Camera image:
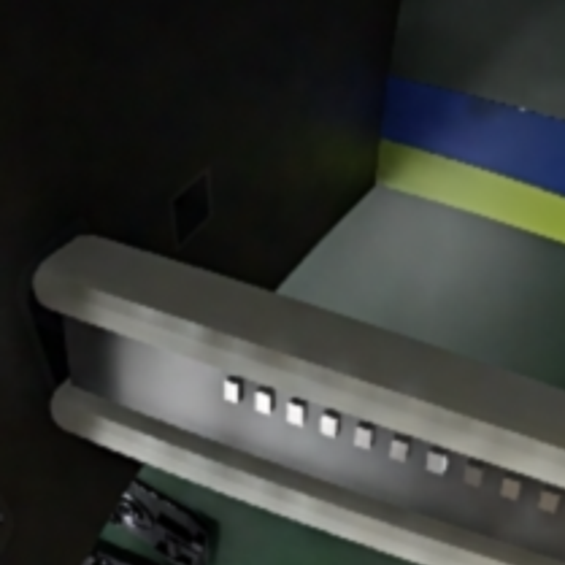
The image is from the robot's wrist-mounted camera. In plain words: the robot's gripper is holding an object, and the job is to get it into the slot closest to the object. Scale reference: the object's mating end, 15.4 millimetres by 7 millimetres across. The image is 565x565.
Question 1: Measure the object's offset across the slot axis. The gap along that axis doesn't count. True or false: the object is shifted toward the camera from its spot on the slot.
True
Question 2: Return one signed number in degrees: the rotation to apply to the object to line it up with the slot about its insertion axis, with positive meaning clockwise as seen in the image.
-12
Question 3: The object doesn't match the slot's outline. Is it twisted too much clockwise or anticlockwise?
clockwise
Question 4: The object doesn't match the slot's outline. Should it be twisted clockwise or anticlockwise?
anticlockwise
